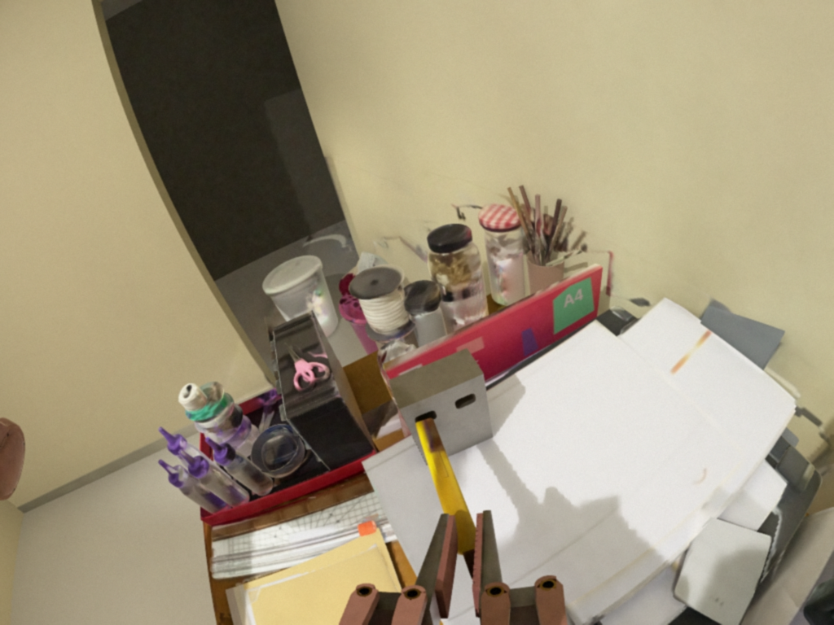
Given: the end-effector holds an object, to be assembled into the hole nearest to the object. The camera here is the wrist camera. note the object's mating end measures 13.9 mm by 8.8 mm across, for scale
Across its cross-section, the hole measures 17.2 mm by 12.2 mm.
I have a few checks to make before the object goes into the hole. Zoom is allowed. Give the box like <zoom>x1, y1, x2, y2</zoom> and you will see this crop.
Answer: <zoom>380, 370, 480, 470</zoom>
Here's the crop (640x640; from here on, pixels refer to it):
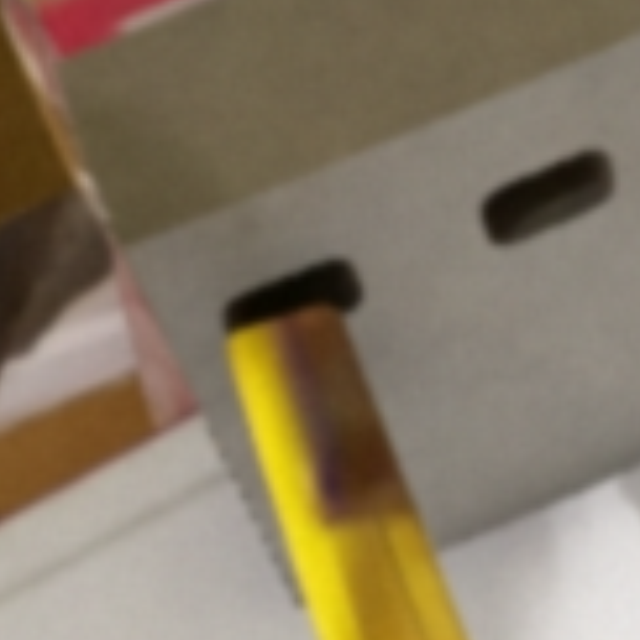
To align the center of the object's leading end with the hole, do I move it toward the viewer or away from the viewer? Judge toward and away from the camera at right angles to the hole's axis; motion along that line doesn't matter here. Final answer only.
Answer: Away
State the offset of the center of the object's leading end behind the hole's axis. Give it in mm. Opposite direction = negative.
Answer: -8.4
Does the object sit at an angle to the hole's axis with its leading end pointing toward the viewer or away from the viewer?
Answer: Away
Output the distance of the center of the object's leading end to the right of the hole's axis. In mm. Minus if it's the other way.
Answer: -2.3
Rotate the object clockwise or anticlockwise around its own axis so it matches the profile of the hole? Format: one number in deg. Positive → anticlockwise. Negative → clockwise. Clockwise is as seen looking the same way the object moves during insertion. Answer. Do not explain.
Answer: 3.7
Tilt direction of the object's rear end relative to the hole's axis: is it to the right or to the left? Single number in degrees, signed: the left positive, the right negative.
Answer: 2.4
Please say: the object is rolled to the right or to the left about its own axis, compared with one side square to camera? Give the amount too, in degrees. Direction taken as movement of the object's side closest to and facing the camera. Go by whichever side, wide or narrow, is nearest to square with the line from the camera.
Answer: Right, 1.4°
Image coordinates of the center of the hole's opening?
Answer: [293, 305]
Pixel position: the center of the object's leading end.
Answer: [284, 333]
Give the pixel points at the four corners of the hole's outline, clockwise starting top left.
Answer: [214, 304], [349, 250], [369, 305], [238, 358]
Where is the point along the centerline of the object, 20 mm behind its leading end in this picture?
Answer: [324, 447]
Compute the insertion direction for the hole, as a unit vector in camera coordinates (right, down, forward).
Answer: [-0.30, -0.54, 0.79]
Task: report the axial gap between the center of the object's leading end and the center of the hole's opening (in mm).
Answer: 9.4 mm
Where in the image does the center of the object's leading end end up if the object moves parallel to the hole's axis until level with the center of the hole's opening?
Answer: [259, 274]
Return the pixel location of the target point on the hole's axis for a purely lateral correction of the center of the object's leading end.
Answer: [318, 363]
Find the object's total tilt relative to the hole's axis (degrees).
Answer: 12.5°
